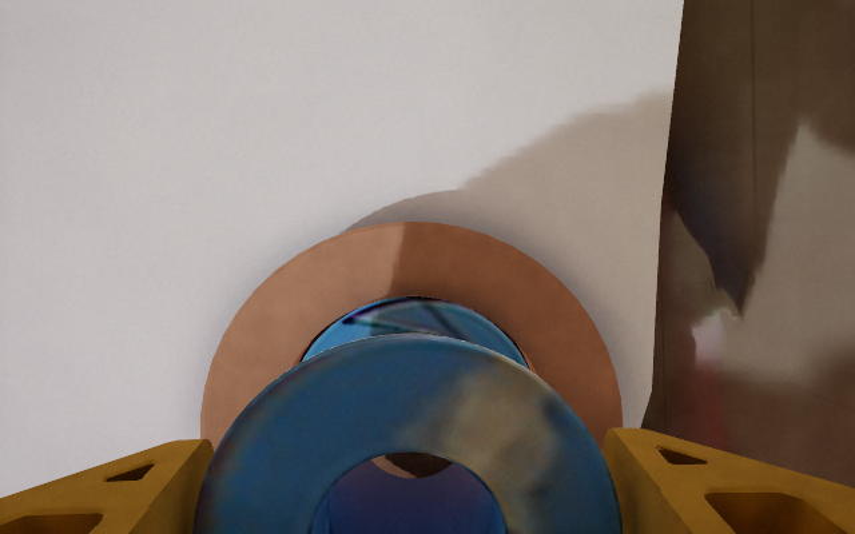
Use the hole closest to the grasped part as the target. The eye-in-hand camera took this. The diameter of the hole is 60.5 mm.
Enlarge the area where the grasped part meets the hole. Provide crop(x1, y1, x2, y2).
crop(100, 20, 610, 530)
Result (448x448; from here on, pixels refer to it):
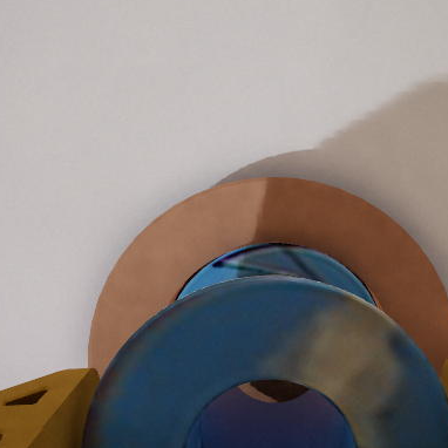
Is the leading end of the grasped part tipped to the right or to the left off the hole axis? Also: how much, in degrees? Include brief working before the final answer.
Leading end at (275, 353)
30 mm back along its center line: (273, 396)
If it were straight, that would be at (274, 401)
The difference has a component of 1.1 px to the left
At about 5.2 px/mm, that's 1.1 / 5.2 = 0.2 mm
Its rear end leans asin(0.2 / 30) = 0° that way
So: 0°
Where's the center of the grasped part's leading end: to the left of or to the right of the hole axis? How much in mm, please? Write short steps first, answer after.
Leading end at (275, 353), hole at (274, 363)
Gap along the axis ≈ 1.9 mm
Pushed straight in, it lands at (275, 350)
Its miss has a component of 0.5 px to the right
Scale that way ≈ 4.0 px/mm
Offset = 0.5 / 4.0 = 0.1 mm
So: right, 0.1 mm
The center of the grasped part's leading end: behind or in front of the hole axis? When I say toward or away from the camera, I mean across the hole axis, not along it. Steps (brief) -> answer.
Leading end at (275, 353), hole at (274, 363)
Gap along the axis ≈ 1.9 mm
Pushed straight in, it lands at (275, 350)
Its miss has a component of 12.8 px toward the viewer
Scale that way ≈ 3.93 px/mm
Offset = 12.8 / 3.93 = 3.3 mm
So: in front
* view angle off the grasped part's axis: 16°
